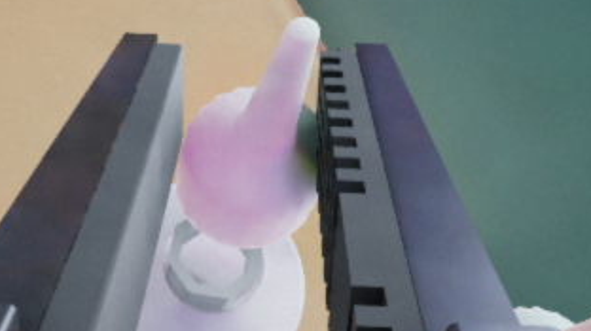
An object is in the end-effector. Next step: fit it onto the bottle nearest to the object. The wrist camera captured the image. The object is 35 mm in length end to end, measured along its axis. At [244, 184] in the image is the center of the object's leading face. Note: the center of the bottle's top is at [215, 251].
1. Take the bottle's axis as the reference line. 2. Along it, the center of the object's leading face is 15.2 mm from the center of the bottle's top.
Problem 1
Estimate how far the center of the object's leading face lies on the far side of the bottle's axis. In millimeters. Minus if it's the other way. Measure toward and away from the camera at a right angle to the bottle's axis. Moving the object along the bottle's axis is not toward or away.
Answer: 4
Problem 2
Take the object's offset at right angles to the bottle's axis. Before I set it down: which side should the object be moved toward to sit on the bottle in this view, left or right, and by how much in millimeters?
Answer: Left, 1 millimeter
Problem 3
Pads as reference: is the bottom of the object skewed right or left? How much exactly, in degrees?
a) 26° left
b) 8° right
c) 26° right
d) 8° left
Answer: d
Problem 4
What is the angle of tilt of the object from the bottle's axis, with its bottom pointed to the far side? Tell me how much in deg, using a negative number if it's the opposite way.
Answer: -1
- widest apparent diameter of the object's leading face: 139 px
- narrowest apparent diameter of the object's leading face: 128 px
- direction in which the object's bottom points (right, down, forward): [-0.16, 0.44, 0.88]
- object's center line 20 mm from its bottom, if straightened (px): [268, 110]
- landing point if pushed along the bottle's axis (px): [230, 226]
